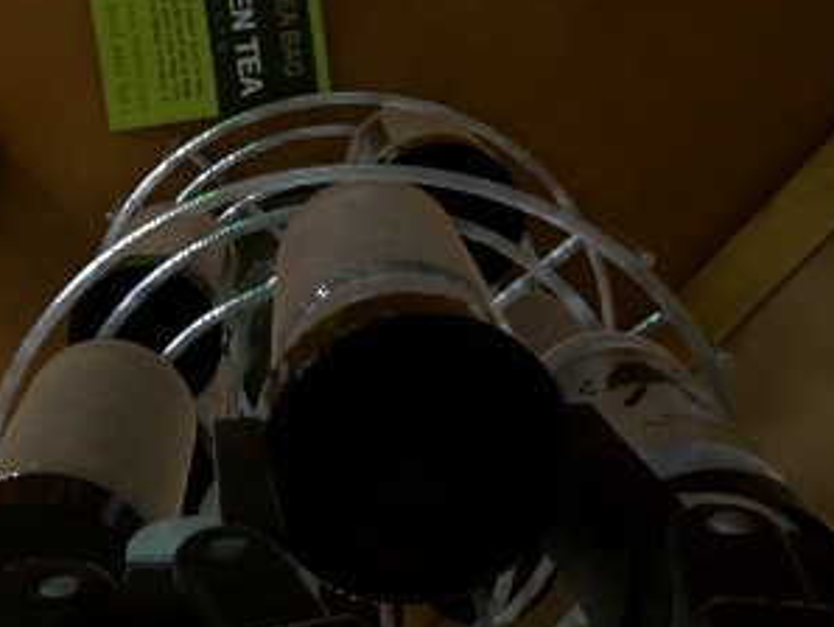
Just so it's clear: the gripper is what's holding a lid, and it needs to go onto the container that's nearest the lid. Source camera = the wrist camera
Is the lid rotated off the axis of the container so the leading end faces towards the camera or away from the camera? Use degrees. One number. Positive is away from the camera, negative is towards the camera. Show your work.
If it were straight, the lid would be seen about 25° from end-on
It's seen about 24° from end-on
Its rear end leans 25 - 24 = 1° towards the camera, so its leading end points away from the camera
Answer: 1

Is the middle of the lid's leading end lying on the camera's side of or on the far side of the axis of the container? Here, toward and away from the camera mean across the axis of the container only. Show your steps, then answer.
Leading end at (400, 436), container at (393, 382)
Gap along the axis ≈ 28.3 mm
Pushed straight on, it lands at (386, 369)
Its miss has a component of 13.8 px towards the camera
Scale that way ≈ 5.35 px/mm
Offset = 13.8 / 5.35 = 2.6 mm
Answer: camera's side

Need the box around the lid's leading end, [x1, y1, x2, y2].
[251, 290, 548, 569]

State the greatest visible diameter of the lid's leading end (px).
301

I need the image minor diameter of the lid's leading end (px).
272

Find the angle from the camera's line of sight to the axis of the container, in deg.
22

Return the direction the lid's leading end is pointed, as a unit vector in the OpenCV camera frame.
[-0.02, -0.36, 0.93]
